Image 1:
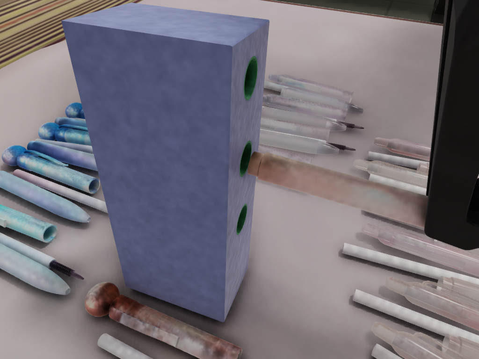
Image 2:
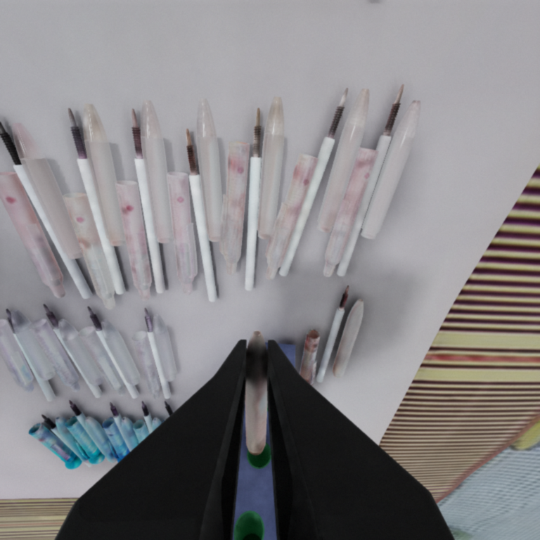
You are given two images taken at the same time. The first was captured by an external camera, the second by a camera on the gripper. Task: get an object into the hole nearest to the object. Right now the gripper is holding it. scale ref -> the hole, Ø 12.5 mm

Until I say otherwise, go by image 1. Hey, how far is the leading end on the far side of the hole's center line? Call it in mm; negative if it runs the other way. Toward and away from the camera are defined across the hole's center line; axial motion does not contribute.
4
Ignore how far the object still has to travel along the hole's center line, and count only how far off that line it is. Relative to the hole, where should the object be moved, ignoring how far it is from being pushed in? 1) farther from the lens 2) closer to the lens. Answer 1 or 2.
2
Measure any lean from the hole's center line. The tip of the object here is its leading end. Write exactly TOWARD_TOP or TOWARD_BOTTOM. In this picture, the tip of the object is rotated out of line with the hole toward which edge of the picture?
TOWARD_TOP
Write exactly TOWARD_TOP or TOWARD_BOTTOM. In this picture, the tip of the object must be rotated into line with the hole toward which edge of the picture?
TOWARD_BOTTOM
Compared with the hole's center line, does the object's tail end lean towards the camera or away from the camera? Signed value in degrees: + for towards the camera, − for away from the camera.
0
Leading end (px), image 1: (251, 162)
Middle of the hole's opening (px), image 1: (245, 158)
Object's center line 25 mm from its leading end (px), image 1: (315, 180)
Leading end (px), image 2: (255, 446)
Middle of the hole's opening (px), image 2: (259, 453)
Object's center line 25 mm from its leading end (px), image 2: (256, 420)
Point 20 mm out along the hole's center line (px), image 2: (258, 435)
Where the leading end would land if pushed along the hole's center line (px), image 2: (256, 447)
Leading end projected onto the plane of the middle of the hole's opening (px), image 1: (247, 161)
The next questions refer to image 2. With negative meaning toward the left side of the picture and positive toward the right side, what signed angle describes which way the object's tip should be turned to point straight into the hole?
+2°
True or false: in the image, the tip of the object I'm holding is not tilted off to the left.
False
